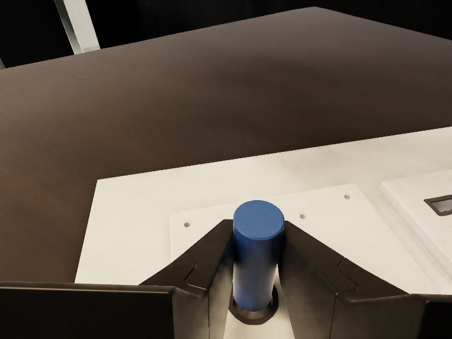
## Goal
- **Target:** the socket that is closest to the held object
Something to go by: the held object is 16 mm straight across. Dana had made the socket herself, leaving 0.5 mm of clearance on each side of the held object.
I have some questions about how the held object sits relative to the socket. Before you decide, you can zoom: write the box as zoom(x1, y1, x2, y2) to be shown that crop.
zoom(180, 189, 330, 339)
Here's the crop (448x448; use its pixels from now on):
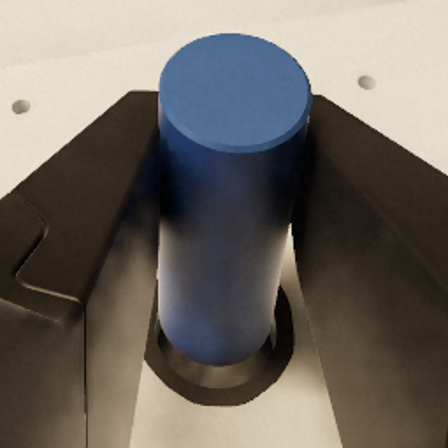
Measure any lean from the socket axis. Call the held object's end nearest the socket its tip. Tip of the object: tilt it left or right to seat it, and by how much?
Right by 2°
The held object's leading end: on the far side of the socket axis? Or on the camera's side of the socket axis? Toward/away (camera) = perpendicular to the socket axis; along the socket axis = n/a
Far side
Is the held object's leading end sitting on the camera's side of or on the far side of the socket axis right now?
Far side
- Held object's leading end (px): (214, 310)
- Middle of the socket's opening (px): (215, 325)
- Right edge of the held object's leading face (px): (272, 315)
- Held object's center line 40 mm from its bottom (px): (230, 138)
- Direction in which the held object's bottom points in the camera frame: [0.02, 0.76, 0.66]
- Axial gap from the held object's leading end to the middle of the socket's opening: 1 mm
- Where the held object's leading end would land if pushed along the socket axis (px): (214, 313)
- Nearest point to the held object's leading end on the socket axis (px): (215, 321)
